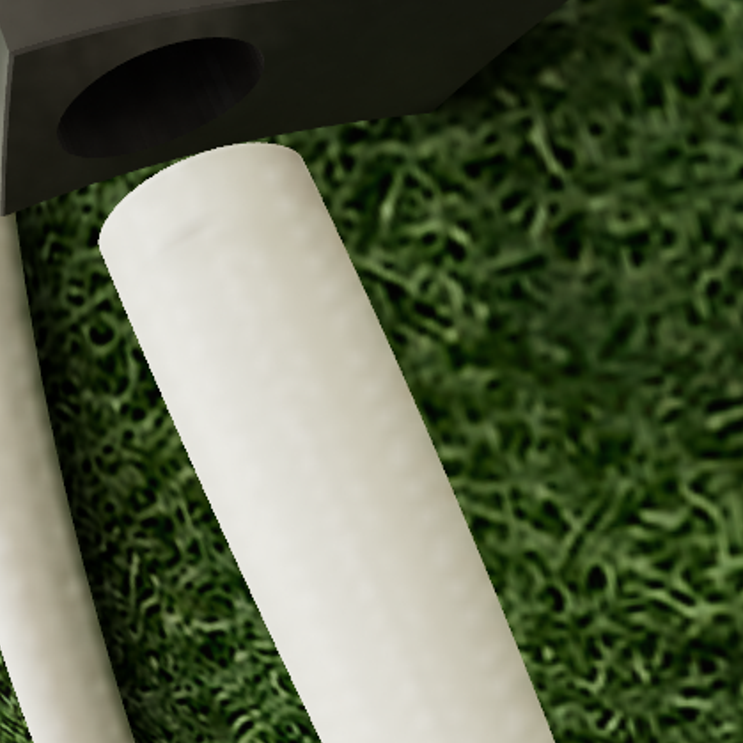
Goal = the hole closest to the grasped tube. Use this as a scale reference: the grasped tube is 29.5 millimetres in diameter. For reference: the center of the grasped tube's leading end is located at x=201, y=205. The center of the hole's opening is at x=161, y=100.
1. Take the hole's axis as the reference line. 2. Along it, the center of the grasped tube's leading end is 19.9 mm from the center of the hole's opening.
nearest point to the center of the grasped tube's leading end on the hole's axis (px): x=205, y=204
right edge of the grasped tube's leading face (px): x=304, y=164
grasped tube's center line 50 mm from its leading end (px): x=338, y=512

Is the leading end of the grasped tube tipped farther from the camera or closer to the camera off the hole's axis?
farther

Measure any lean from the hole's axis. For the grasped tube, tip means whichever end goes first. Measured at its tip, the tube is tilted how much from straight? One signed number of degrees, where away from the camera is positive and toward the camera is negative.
+6°
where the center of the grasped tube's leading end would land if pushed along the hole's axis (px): x=157, y=100
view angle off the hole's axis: 61 degrees

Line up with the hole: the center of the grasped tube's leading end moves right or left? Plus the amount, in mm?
right, 0.4 mm

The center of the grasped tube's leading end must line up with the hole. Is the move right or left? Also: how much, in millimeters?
right, 0.4 mm
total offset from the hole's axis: 0.7 mm
